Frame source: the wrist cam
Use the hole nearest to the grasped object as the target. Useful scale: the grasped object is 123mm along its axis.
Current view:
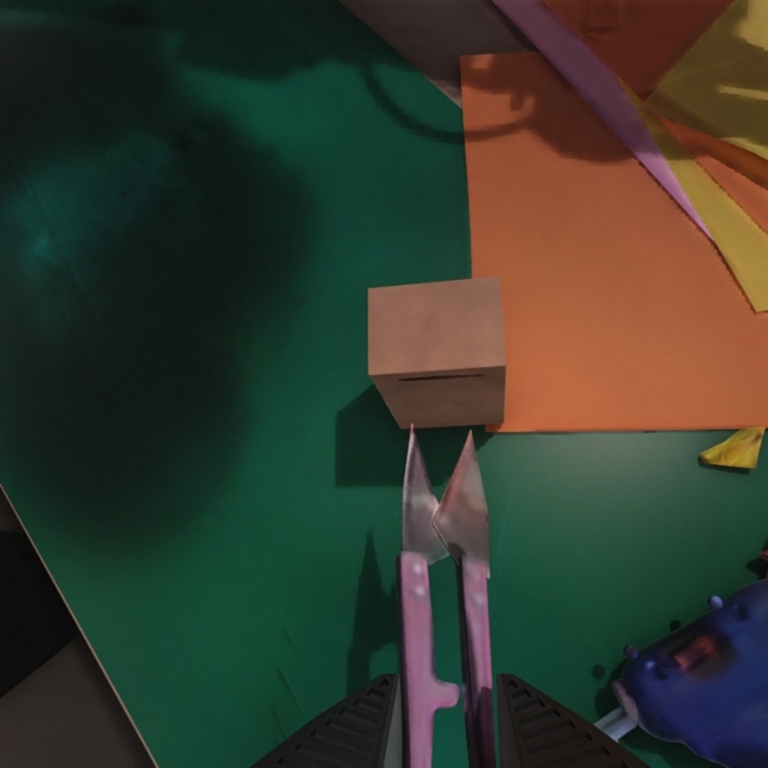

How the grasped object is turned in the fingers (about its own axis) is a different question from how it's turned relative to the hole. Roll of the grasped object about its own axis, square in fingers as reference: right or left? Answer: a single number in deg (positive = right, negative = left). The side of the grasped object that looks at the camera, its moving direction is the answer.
20
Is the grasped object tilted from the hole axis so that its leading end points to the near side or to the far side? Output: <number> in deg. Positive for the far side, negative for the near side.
13
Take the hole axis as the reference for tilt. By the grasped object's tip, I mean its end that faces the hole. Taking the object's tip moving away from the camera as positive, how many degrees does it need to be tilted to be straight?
-13°
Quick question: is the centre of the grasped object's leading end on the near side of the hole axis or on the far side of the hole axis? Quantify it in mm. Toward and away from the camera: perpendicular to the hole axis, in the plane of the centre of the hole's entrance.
Far side, 0.2 mm
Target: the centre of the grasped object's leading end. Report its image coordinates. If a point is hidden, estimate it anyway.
(441, 427)
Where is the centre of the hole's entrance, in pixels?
(441, 377)
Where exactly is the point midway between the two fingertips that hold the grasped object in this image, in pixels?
(449, 730)
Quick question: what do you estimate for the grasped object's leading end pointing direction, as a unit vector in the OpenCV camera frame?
[0.01, -0.85, 0.53]
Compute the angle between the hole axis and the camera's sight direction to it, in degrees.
71°
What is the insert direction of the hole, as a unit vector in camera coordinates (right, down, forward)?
[-0.01, -0.95, 0.32]
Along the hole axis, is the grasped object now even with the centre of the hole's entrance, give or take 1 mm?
No
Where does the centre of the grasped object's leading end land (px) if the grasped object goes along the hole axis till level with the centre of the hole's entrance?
(439, 377)
